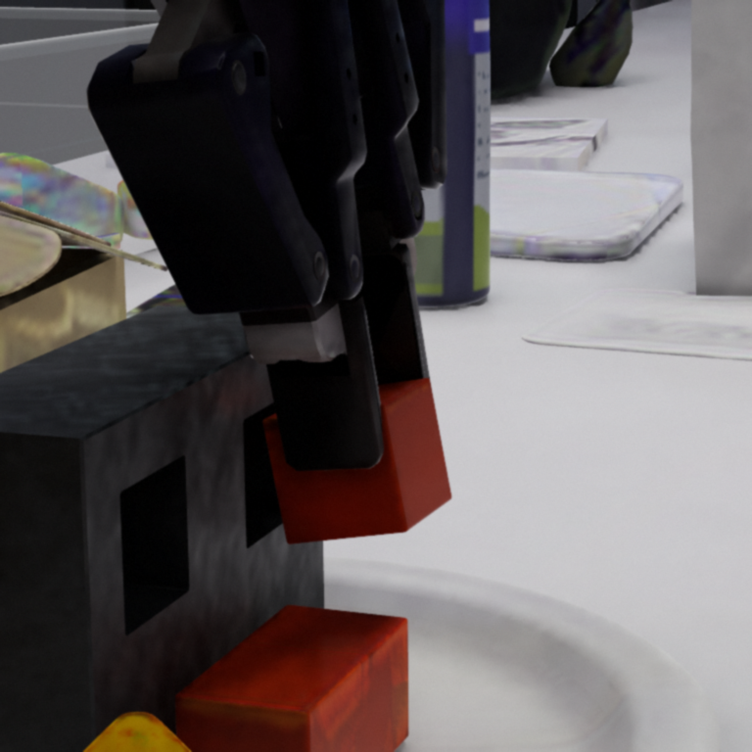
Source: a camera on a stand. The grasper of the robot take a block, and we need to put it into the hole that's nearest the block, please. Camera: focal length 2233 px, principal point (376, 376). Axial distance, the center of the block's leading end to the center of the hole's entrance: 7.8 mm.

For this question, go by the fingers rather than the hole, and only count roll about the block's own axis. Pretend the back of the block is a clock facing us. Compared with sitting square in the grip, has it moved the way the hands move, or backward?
It has moved the way the hands move, 9°.
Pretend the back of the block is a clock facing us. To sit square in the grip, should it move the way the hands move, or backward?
It should move backward, 9°.
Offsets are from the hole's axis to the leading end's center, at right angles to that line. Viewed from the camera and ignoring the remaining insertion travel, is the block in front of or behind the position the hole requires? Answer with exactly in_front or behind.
in_front
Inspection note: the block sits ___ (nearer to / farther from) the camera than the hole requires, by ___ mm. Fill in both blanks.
Nearer to, 2.3 mm
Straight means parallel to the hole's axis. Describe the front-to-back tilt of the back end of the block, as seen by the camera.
Leaning toward the camera
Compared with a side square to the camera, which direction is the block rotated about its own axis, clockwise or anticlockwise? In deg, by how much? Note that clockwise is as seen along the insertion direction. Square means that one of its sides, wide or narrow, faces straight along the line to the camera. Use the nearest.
anticlockwise, 11°
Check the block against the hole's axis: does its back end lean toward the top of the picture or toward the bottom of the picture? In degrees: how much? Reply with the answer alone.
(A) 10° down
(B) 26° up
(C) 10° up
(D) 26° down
C
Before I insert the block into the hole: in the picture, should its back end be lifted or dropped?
Dropped
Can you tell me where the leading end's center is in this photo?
(300, 467)
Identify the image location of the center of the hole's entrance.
(271, 468)
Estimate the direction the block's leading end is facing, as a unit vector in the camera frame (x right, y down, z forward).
[-0.91, 0.12, 0.40]
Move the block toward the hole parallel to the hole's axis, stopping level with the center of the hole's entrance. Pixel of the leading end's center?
(267, 464)
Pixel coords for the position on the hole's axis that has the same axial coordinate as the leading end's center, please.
(303, 470)
